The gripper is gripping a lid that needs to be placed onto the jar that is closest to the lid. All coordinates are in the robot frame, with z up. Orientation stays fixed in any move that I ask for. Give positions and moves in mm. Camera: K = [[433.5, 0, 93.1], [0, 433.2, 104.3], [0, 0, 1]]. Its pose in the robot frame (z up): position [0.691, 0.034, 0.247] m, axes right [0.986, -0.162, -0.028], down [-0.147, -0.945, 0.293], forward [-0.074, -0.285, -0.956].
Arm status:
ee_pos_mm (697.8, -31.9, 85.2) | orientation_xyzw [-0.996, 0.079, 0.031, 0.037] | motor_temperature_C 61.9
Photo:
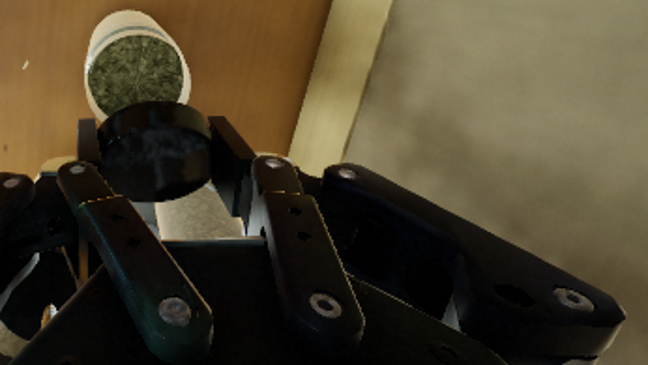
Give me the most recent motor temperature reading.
61.9 C
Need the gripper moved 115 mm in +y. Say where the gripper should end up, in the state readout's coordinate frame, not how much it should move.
(697.8, 83.1, 85.2)
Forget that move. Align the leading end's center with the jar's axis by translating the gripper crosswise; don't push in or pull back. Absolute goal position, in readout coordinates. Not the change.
(695.5, -10.4, 85.2)
